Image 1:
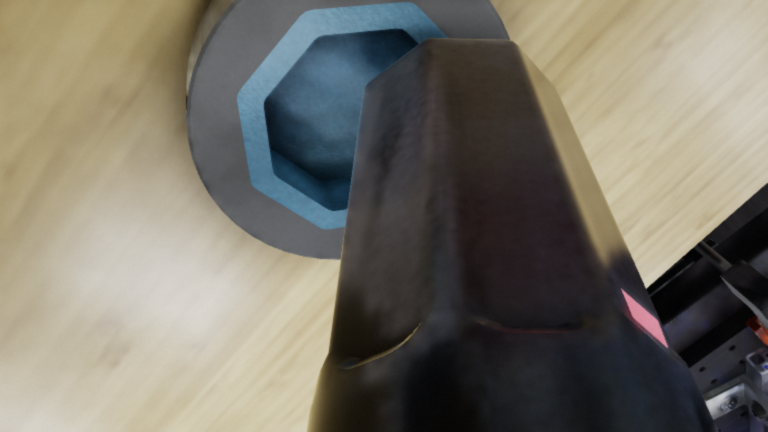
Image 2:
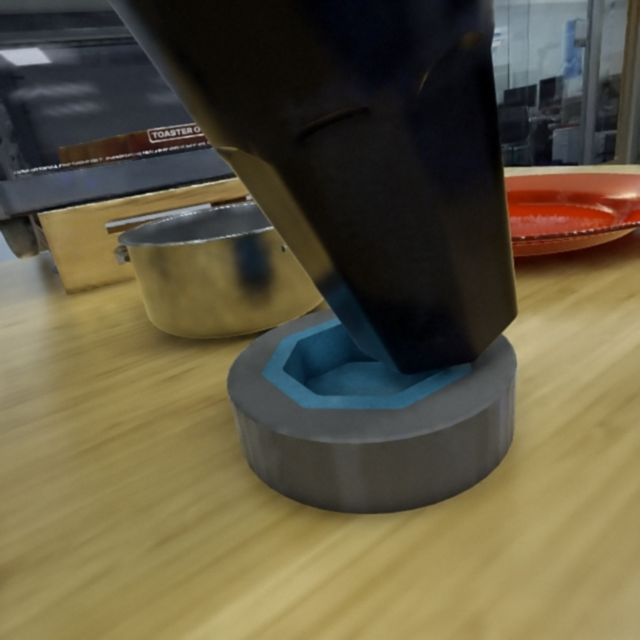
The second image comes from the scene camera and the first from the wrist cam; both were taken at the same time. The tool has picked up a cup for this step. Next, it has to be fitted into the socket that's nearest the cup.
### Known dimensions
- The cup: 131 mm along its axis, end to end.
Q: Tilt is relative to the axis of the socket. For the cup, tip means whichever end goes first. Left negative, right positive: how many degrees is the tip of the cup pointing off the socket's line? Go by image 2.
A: 15°
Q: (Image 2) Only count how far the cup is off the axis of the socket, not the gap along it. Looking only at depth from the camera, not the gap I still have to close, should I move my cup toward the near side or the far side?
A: Toward the near side.
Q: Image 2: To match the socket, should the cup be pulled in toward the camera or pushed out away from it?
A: Pulled in
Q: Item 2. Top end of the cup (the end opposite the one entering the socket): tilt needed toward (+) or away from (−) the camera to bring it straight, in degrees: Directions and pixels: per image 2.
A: -18°
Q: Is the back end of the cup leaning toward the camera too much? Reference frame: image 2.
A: Yes
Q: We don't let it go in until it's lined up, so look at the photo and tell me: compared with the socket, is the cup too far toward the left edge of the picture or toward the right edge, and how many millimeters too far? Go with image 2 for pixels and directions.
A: Toward the right edge, 23.4 mm
